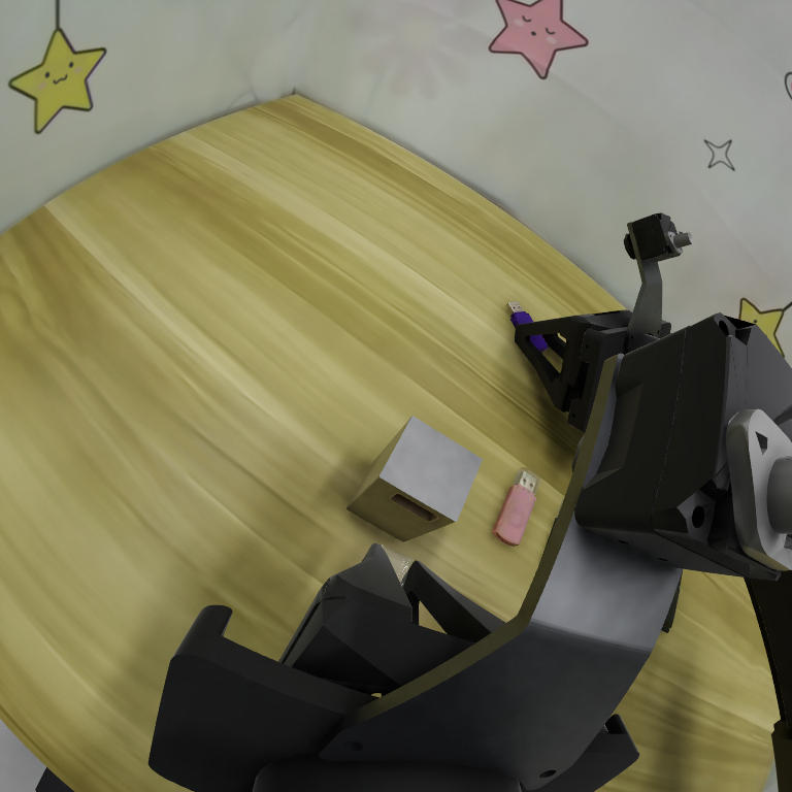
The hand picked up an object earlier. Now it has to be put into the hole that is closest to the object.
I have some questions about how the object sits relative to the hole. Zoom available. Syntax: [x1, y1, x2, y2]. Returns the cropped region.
[350, 470, 460, 580]
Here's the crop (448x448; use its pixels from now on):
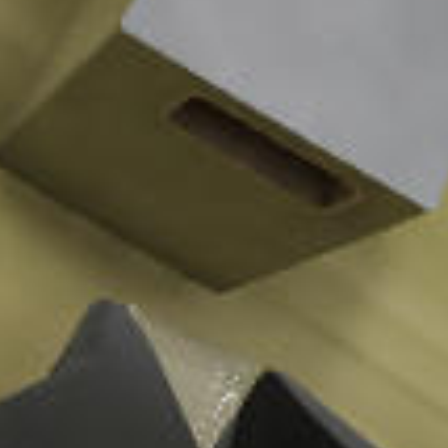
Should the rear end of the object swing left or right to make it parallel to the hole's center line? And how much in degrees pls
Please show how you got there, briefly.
Leading end at [178, 336]
10 mm back along its center line: [148, 426]
If it were straight, that would be at [135, 422]
The difference has a component of 13.0 px right
At about 10.04 px/mm, that's 13.0 / 10.04 = 1.3 mm
Its rear end leans asin(1.3 / 10) = 7° that way, so its leading end points left
Answer: 7 deg left
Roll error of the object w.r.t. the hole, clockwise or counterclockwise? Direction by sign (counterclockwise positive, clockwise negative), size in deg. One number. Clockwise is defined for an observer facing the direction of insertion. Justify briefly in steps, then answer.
Across its leading end, its midline runs from [108, 303] to [247, 367]
Matched to the hole, that would run from [104, 305] to [251, 365]
So it's rolled about 8° clockwise
Answer: -8
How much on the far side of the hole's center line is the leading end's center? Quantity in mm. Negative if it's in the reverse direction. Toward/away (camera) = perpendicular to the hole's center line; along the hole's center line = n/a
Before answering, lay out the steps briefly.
Leading end at [178, 336], hole at [261, 154]
Gap along the axis ≈ 21.0 mm
Pushed straight in, it lands at [264, 163]
Its miss has a component of 6.4 px to the far side
Scale that way ≈ 3.25 px/mm
Offset = 6.4 / 3.25 = 2.0 mm
Answer: 2.0
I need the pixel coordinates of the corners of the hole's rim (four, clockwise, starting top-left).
[162, 118], [195, 93], [363, 191], [321, 211]
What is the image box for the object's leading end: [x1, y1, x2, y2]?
[93, 299, 265, 370]
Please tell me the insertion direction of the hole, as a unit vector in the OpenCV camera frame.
[0.43, -0.72, 0.54]
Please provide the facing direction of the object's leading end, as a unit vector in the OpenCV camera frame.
[0.31, -0.75, 0.58]
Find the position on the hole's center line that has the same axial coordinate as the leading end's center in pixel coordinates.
[174, 329]
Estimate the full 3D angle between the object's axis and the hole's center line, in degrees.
8
